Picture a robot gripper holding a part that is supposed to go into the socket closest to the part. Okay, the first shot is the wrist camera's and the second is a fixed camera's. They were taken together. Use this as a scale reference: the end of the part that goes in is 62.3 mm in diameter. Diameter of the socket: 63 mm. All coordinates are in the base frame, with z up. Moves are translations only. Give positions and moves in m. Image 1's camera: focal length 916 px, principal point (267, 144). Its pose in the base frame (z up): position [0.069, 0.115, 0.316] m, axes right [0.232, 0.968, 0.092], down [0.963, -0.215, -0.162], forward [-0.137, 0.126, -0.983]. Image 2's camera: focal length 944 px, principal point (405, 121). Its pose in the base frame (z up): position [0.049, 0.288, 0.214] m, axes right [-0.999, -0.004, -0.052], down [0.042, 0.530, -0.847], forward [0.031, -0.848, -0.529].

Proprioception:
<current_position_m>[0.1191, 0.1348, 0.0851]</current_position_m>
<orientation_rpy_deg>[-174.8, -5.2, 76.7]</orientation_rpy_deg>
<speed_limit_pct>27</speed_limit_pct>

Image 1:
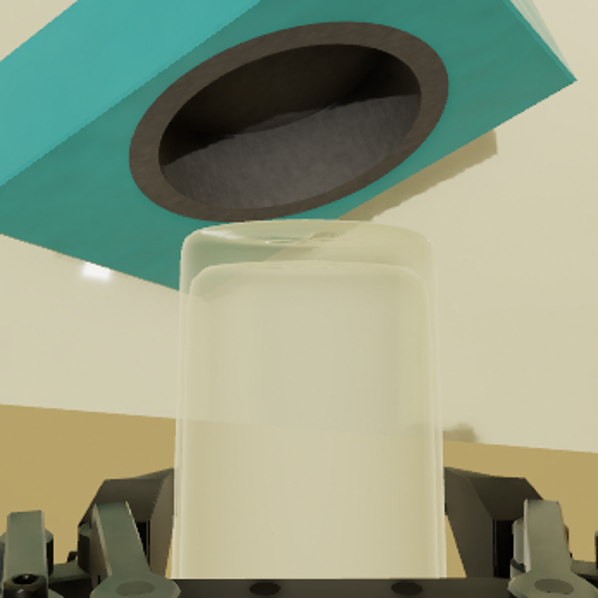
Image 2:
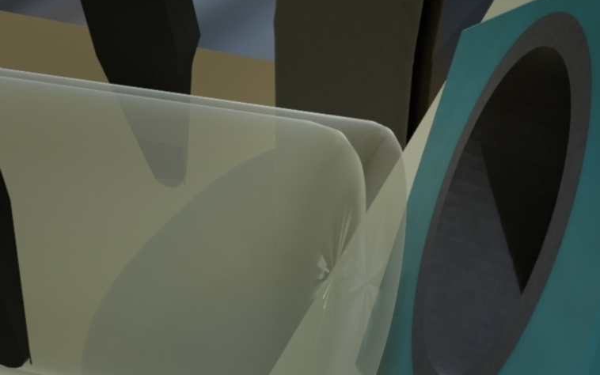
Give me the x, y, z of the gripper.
[0.1191, 0.1348, 0.0851]
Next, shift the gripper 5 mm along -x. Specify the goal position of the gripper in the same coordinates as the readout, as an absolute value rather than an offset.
[0.1141, 0.1348, 0.0851]
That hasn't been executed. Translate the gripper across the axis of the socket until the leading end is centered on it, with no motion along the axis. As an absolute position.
[0.1086, 0.1342, 0.1077]
